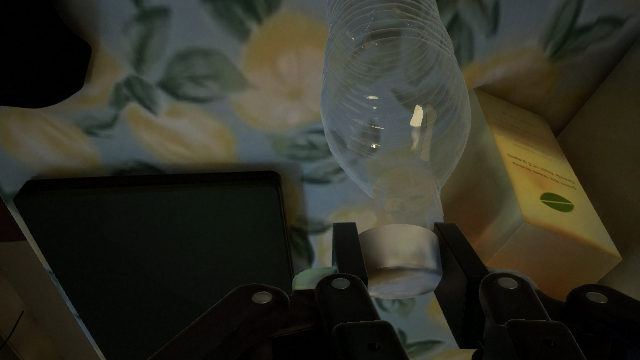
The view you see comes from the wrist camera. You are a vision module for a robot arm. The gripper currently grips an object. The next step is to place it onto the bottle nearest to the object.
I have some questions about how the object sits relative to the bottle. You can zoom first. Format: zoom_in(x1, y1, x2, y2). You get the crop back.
zoom_in(320, 160, 520, 360)
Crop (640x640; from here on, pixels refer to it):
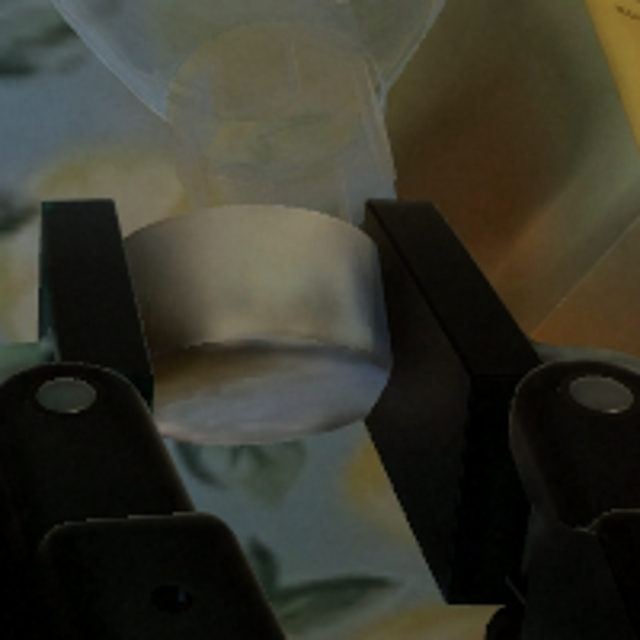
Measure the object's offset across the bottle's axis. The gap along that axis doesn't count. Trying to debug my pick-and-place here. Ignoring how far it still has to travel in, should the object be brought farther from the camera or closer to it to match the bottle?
Farther
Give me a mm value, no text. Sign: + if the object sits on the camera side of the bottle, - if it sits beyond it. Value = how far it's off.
1.6
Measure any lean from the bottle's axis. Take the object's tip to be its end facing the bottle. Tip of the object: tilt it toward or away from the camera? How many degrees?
Away, 19°
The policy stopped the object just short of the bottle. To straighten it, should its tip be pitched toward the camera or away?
Its tip should be pitched away from the camera.
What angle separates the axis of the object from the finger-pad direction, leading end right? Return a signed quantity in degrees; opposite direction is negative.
0
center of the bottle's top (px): [285, 175]
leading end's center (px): [237, 264]
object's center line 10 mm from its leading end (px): [245, 359]
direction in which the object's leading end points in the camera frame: [-0.01, -0.85, 0.53]
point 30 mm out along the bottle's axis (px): [315, 398]
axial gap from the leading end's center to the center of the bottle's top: 0.0138 m
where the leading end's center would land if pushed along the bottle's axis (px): [227, 170]
